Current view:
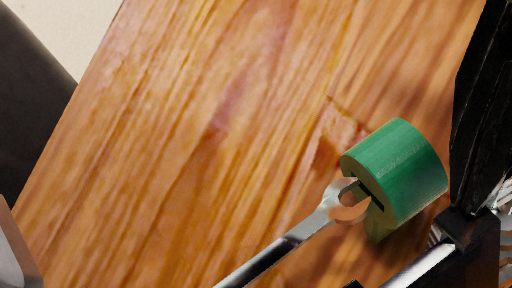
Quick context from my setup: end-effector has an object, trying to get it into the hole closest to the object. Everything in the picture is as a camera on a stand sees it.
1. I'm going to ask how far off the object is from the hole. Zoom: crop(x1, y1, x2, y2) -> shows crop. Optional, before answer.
crop(190, 78, 400, 288)
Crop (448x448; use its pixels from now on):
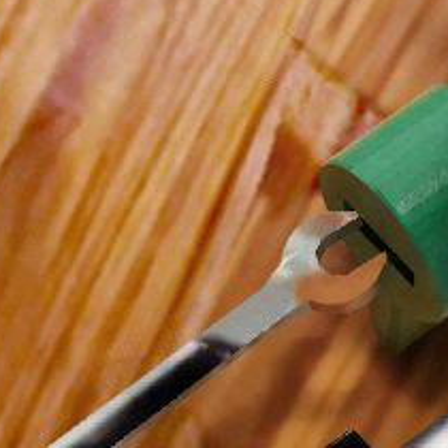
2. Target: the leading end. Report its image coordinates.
[374, 235]
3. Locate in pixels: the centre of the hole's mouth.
[379, 243]
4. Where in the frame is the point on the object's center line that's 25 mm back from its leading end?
[251, 324]
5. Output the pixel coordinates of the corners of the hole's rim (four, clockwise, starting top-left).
[343, 198], [414, 273], [414, 288], [344, 214]
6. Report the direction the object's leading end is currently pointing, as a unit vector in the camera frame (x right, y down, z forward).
[0.81, -0.58, 0.11]
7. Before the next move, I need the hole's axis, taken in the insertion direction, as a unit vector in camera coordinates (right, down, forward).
[0.79, -0.55, 0.27]
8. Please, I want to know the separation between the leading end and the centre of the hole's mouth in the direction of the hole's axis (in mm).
1.5
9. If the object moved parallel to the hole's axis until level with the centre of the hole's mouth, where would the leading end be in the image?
[381, 230]
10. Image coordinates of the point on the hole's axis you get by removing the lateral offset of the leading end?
[372, 248]
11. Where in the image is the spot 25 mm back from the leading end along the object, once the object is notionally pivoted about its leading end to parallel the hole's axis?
[254, 321]
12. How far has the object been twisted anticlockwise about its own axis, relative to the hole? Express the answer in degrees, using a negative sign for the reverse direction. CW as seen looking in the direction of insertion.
+3
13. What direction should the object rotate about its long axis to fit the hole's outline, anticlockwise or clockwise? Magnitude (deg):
3 degrees clockwise
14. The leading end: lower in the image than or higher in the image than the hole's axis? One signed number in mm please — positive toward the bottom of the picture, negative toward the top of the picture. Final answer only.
-1.6
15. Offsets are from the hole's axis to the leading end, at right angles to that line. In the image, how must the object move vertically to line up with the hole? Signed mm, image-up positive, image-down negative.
-1.6 mm
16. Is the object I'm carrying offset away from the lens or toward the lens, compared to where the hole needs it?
It's offset toward the lens.
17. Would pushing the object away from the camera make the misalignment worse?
No
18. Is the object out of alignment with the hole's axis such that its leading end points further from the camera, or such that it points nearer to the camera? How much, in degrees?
9 degrees nearer
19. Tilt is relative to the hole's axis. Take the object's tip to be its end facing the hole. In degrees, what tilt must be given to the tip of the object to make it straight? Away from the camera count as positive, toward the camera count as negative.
+9°
